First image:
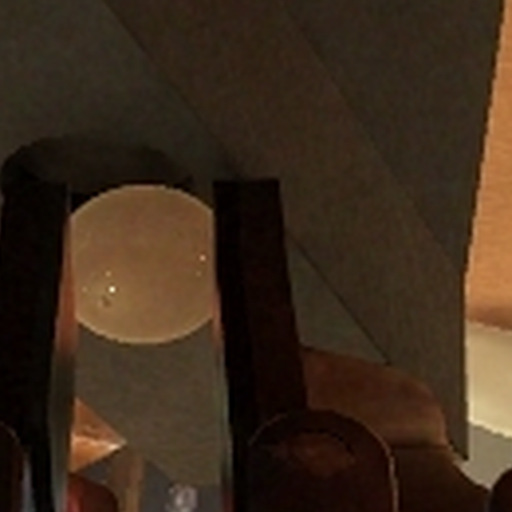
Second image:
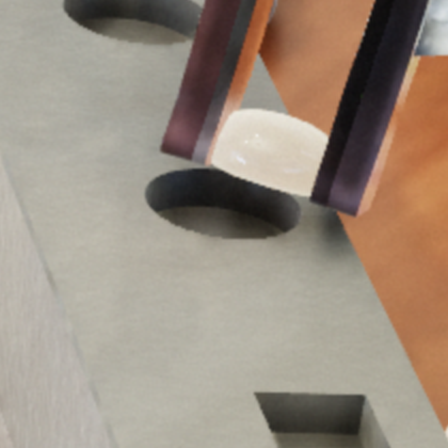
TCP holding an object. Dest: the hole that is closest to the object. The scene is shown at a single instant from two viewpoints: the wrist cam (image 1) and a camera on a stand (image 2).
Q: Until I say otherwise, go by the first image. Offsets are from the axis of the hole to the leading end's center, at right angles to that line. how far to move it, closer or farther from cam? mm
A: closer, 1 mm
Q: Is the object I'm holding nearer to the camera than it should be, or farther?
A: It's farther than it should be.
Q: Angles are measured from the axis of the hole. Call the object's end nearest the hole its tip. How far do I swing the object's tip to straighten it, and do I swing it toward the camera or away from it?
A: 23°, toward the camera
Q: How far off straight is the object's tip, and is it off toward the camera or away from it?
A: 23°, away from the camera
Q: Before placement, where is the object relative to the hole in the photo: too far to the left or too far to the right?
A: It's too far to the right.
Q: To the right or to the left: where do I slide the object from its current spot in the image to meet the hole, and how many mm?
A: To the left, 6 mm
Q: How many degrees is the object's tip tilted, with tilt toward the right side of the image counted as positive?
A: -2°
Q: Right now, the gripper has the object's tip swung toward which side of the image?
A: Left
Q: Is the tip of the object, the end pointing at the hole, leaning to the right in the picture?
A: No
